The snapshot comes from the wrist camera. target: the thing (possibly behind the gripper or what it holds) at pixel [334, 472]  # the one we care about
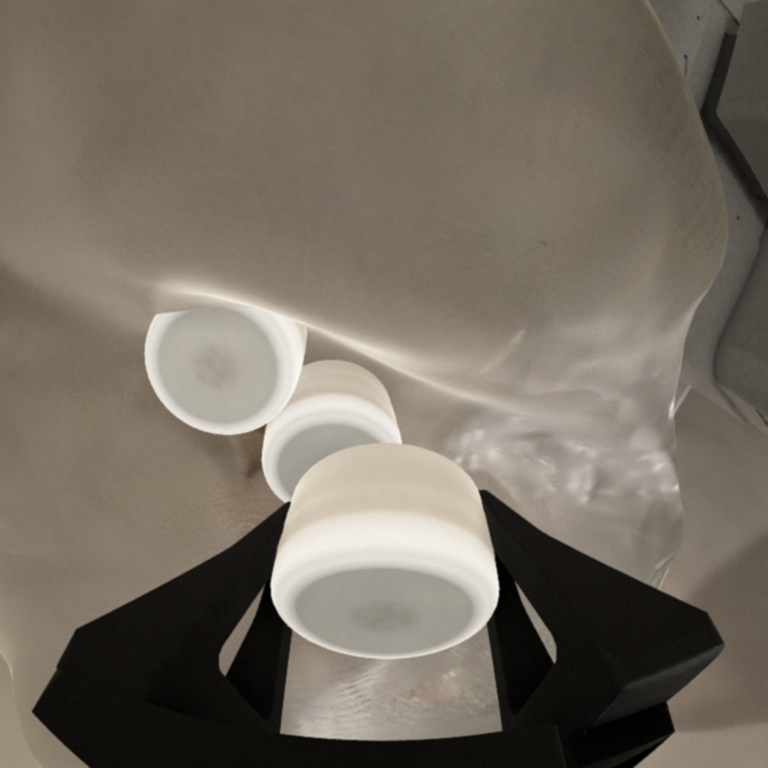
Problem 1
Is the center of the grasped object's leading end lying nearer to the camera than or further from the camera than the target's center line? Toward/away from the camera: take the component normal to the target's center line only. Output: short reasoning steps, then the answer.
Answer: Leading end at [386, 520], target at [334, 472]
Gap along the axis ≈ 33.7 mm
Pushed straight on, it lands at [372, 451]
Its miss has a component of 15.6 px nearer to the camera
Scale that way ≈ 2.25 px/mm
Offset = 15.6 / 2.25 = 6.9 mm
=> nearer
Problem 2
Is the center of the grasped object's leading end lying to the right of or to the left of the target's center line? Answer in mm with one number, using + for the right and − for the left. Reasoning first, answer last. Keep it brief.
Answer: Leading end at [386, 520], target at [334, 472]
Gap along the axis ≈ 33.7 mm
Pushed straight on, it lands at [372, 451]
Its miss has a component of 40.4 px to the right
Scale that way ≈ 2.84 px/mm
Offset = 40.4 / 2.84 = 14.2 mm
=> 14.2
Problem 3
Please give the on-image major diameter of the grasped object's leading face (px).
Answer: 190
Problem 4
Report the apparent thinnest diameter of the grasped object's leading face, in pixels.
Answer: 133
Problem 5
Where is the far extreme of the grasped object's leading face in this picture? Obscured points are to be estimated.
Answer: [390, 576]
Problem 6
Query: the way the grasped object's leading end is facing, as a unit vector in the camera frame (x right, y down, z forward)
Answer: [0.02, -0.44, 0.90]
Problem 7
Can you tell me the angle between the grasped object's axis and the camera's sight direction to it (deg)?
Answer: 46
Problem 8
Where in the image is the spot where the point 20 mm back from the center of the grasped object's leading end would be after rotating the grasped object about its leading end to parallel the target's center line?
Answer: [398, 577]
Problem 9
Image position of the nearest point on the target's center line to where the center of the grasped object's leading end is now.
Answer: [338, 542]
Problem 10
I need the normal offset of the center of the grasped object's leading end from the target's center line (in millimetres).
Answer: 15.8
